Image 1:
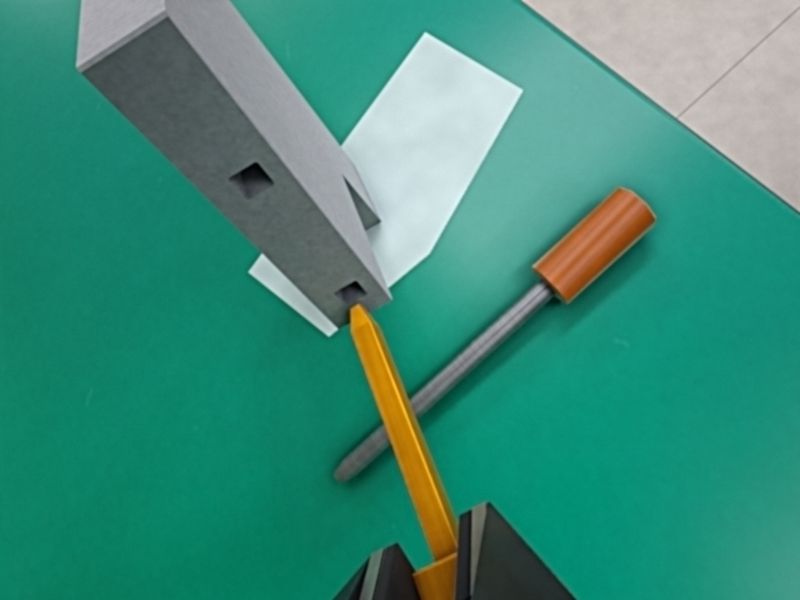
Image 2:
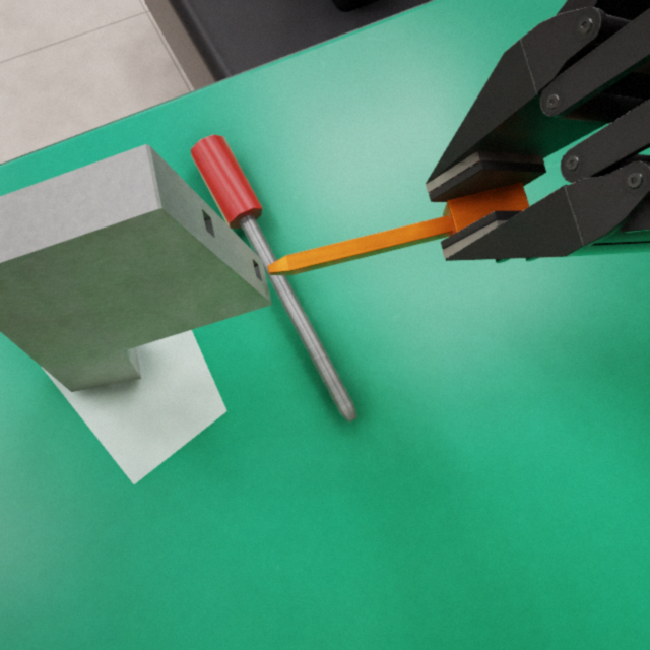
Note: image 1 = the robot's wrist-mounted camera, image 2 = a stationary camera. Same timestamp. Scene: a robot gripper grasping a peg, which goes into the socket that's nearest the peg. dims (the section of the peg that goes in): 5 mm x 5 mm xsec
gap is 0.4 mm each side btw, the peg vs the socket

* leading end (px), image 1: [356, 307]
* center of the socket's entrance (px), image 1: [350, 293]
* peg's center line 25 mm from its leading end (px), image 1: [395, 409]
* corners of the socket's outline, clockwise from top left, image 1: [333, 292], [356, 280], [367, 293], [345, 305]
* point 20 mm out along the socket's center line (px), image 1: [375, 366]
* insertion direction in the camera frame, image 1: [-0.30, -0.73, 0.62]
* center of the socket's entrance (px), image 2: [257, 270]
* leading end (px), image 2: [268, 270]
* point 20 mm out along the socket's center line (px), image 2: [323, 249]
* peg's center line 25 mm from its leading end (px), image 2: [352, 249]
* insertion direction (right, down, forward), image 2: [-0.95, 0.29, 0.15]
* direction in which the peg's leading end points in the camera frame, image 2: [-0.97, 0.24, 0.01]
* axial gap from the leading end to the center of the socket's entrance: 2.8 mm
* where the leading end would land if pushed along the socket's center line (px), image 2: [259, 273]
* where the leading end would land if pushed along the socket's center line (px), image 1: [353, 298]
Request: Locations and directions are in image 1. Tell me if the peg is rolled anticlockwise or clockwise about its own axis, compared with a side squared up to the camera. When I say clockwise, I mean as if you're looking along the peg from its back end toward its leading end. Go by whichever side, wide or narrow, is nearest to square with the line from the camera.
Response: anticlockwise
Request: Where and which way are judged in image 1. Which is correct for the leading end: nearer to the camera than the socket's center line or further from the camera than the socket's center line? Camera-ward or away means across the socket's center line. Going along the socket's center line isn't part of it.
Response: further
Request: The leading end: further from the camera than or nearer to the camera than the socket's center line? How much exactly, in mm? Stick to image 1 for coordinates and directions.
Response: further, 2.0 mm
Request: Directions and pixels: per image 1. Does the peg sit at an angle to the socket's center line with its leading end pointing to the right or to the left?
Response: left
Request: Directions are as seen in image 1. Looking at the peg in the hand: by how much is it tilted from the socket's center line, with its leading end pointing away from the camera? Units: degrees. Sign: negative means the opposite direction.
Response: -8
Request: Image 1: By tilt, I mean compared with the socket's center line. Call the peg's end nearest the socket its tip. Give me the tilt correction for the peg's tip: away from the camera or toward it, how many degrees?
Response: Away from the camera, 8°
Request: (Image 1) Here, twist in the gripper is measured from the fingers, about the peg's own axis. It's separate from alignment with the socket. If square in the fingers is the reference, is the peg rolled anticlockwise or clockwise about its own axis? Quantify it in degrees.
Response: anticlockwise, 1 deg
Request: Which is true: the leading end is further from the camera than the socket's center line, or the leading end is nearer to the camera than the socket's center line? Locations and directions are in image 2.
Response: further
